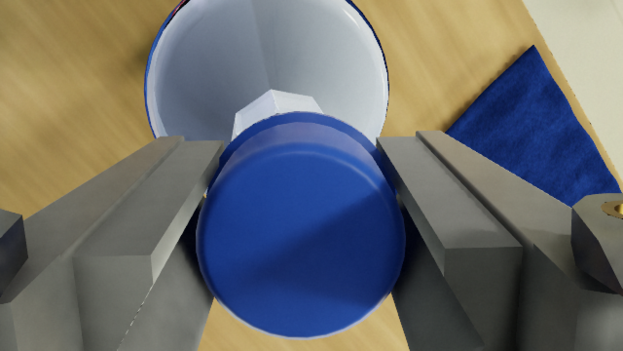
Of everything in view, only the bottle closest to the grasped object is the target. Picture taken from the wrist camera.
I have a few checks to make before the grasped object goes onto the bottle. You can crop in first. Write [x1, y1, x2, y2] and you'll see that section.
[170, 0, 510, 340]
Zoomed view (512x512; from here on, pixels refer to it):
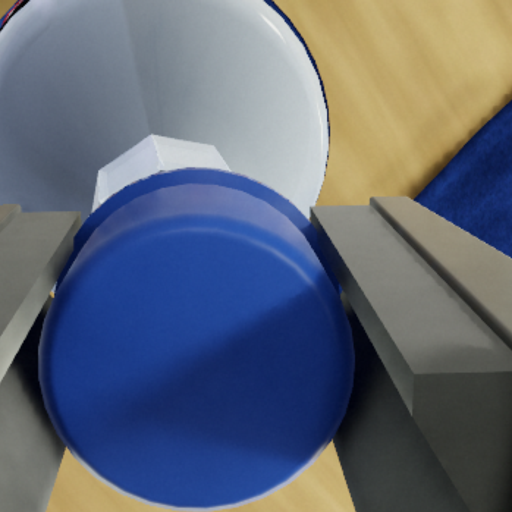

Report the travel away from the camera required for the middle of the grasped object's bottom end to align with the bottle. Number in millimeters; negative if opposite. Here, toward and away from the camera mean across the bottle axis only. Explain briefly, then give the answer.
Leading end at [197, 307], bottle at [177, 248]
Gap along the axis ≈ 29.9 mm
Pushed straight on, it lands at [176, 233]
Its miss has a component of 14.0 px toward the camera
Scale that way ≈ 6.23 px/mm
Offset = 14.0 / 6.23 = 2.2 mm
Answer: 2.2

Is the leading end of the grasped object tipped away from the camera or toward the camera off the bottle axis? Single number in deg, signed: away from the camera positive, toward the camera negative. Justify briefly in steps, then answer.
Leading end at [197, 307]
20 mm back along its center line: [196, 364]
If it were straight, that would be at [218, 382]
The difference has a component of 22.2 px toward the camera
At about 9.04 px/mm, that's 22.2 / 9.04 = 2.5 mm
Its rear end leans asin(2.5 / 20) = 7° that way, so its leading end points away from the camera
Answer: 7

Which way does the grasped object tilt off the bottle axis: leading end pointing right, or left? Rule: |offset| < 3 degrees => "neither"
right
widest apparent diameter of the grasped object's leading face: 281 px
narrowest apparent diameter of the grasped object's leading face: 268 px
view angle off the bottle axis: 19 degrees
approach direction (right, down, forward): [-0.12, -0.33, 0.94]
